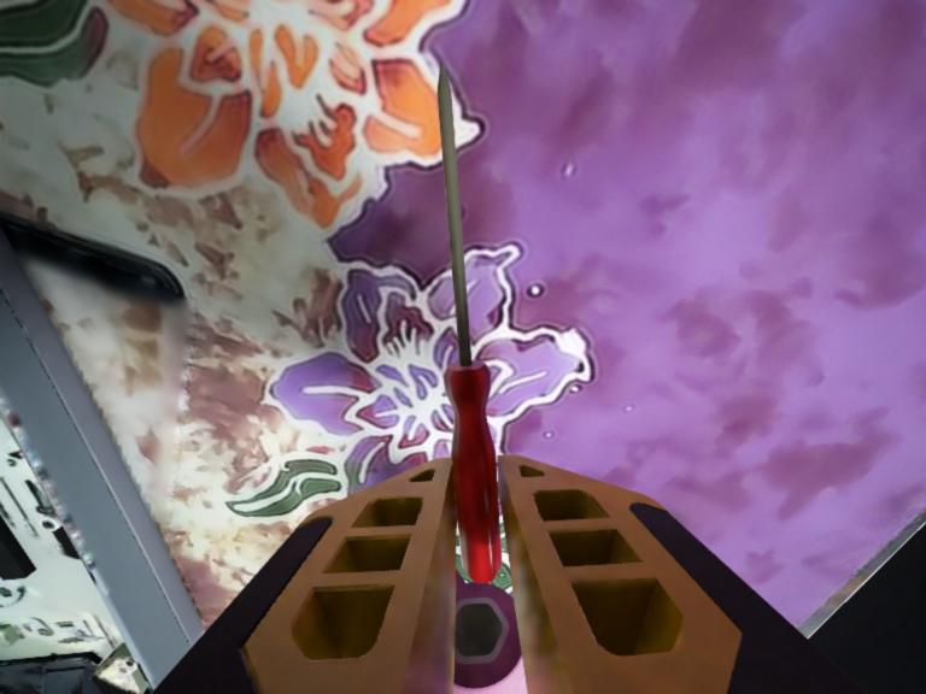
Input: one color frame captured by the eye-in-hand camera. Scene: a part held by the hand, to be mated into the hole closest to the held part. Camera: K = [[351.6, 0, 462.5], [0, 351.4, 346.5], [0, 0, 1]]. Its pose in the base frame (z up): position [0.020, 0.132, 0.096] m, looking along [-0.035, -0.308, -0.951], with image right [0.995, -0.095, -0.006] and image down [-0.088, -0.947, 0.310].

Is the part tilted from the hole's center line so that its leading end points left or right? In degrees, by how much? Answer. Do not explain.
Left, 1°
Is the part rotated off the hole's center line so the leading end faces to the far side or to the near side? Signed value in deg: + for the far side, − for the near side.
-5
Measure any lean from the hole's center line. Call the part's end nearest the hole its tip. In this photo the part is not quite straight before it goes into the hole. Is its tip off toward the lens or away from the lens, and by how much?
Toward the lens, 5°
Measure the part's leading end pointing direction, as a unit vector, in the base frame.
[-0.01, -1.00, 0.10]
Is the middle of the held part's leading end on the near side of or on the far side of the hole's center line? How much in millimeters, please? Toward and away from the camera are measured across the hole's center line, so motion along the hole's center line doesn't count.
Far side, 1.4 mm
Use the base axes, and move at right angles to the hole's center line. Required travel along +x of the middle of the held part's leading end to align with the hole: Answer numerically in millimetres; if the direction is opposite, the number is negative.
-3.5
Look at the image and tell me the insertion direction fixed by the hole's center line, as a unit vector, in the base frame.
[0.00, -1.00, 0.00]
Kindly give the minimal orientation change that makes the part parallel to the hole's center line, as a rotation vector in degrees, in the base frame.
[5, 0, 1]
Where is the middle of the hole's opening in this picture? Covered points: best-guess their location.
[475, 628]
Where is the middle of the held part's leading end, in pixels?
[482, 572]
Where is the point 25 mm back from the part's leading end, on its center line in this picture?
[476, 490]
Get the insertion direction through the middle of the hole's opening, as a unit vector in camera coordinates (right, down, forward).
[0.09, 0.95, 0.31]
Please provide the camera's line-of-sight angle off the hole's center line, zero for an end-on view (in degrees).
33°
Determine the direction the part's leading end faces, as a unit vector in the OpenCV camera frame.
[0.08, 0.97, 0.22]
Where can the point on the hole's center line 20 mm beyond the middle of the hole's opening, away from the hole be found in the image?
[469, 574]
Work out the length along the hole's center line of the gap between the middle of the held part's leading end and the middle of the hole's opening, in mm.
18.3 mm
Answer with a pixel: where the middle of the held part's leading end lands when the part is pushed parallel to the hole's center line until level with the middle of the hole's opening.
[487, 621]
